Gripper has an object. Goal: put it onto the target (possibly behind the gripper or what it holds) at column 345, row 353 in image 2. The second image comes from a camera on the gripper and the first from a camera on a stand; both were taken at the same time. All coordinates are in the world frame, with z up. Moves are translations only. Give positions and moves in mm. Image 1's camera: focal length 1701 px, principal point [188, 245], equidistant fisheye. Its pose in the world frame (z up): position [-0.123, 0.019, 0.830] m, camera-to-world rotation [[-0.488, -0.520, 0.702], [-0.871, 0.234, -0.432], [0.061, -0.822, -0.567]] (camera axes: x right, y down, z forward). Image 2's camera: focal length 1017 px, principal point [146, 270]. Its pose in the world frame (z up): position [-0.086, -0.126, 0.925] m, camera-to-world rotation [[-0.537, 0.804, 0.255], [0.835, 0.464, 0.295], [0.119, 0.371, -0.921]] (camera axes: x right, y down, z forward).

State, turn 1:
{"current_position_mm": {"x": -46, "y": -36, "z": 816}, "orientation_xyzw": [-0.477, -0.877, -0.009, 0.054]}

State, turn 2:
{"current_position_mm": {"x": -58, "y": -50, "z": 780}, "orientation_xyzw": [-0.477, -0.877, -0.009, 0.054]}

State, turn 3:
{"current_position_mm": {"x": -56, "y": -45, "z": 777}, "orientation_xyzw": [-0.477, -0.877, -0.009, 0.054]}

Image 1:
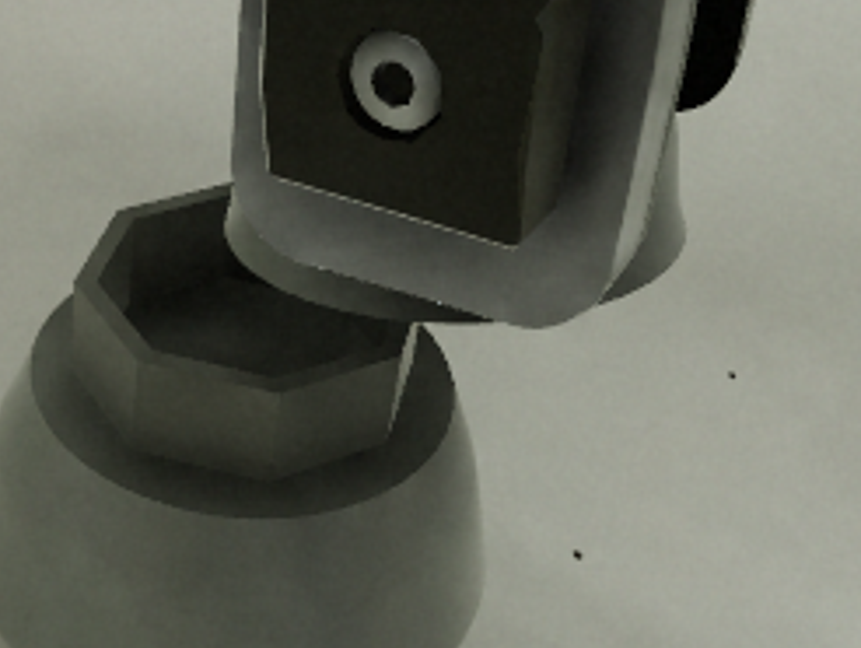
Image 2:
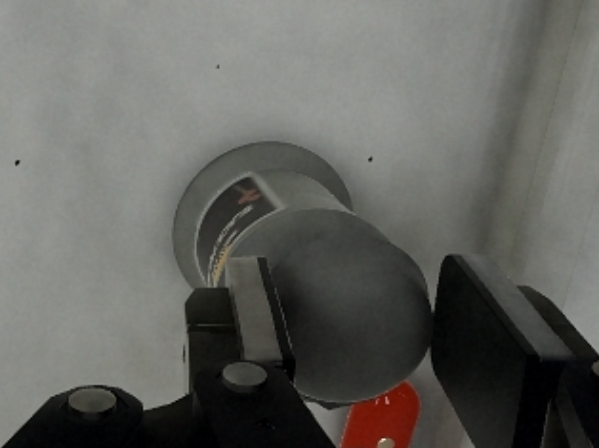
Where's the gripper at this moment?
{"x": -56, "y": -45, "z": 777}

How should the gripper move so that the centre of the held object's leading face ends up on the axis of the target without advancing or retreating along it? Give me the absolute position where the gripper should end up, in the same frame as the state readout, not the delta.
{"x": -48, "y": -35, "z": 777}

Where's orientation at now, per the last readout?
[-0.477, -0.877, -0.009, 0.054]

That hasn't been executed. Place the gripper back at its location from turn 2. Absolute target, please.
{"x": -58, "y": -50, "z": 780}
